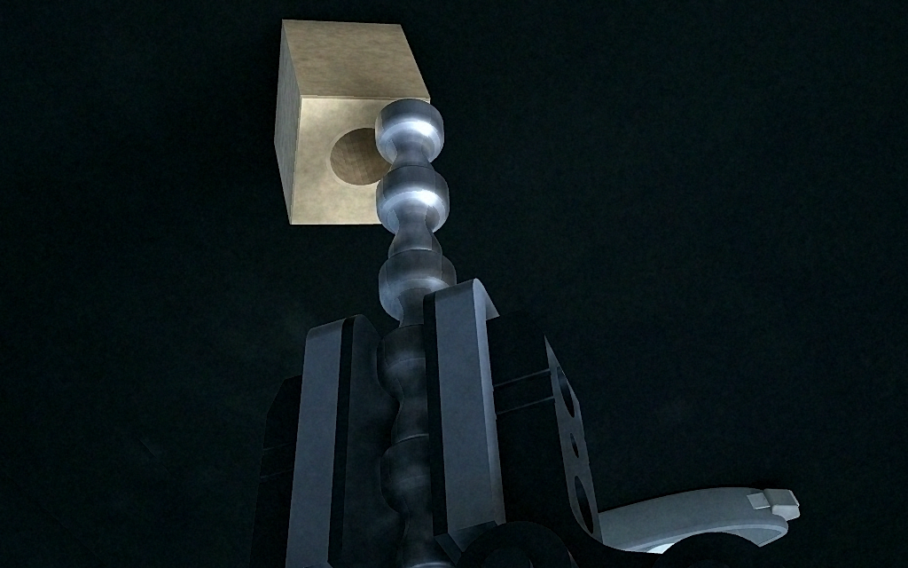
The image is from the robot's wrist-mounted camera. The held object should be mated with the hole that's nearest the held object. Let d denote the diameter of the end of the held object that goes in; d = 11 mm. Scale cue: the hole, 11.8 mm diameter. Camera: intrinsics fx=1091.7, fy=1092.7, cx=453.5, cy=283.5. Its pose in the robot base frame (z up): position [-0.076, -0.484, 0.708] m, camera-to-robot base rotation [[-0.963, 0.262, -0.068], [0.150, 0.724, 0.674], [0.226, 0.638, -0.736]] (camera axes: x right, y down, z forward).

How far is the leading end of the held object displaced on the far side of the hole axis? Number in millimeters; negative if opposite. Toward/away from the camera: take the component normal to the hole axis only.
-10.2
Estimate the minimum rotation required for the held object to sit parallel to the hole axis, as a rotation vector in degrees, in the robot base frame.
[5, -11, 0]
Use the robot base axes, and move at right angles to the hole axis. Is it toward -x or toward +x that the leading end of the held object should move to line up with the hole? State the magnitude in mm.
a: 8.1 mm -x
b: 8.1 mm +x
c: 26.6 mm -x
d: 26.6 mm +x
b
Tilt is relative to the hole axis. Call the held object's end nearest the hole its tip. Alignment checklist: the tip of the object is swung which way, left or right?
right
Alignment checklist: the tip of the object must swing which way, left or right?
left
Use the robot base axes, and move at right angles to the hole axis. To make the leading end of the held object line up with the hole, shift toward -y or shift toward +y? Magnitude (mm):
10.8 mm +y
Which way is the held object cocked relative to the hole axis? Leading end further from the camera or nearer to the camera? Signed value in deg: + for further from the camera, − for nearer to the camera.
-4.2
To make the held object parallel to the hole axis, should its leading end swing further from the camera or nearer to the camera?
Further
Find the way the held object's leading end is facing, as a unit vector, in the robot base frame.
[-0.18, -0.09, -0.98]
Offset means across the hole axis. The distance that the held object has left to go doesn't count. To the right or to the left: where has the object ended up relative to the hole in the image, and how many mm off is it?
To the right, 8.9 mm
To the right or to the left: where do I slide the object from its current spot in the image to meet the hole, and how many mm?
To the left, 8.9 mm
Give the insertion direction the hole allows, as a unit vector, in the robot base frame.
[0.00, 0.00, -1.00]
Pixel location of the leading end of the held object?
[409, 124]
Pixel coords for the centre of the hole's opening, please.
[363, 157]
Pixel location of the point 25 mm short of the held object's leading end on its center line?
[414, 234]
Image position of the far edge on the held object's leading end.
[417, 149]
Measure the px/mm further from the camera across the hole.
4.8
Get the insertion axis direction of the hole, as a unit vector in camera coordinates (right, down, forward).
[-0.23, -0.64, 0.74]
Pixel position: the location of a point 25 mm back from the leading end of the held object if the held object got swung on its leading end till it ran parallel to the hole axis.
[443, 216]
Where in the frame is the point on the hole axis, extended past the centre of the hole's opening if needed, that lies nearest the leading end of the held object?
[373, 189]
